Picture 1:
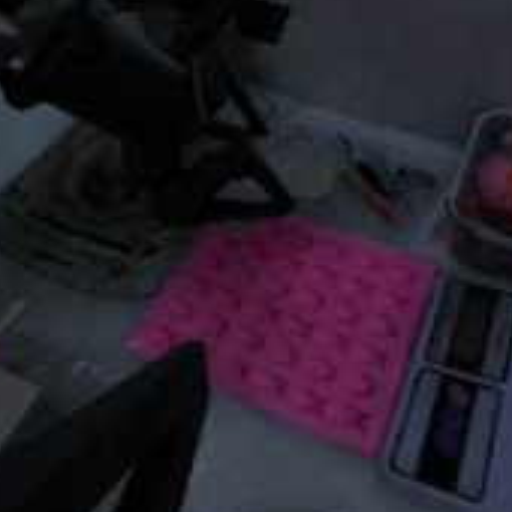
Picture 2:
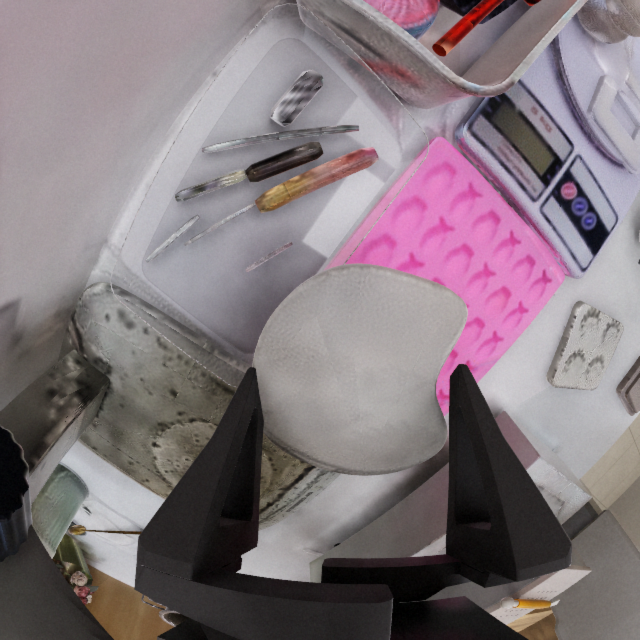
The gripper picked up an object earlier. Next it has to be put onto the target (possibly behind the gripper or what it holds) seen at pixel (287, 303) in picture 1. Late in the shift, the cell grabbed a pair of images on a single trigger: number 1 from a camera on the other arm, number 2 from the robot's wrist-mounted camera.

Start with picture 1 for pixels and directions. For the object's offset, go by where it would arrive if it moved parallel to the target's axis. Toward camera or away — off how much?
55 mm away from the camera.

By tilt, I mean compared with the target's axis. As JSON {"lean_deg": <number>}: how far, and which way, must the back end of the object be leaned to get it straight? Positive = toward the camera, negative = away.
{"lean_deg": 8.6}

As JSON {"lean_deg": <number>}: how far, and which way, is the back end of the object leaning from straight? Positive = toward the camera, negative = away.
{"lean_deg": -8.6}
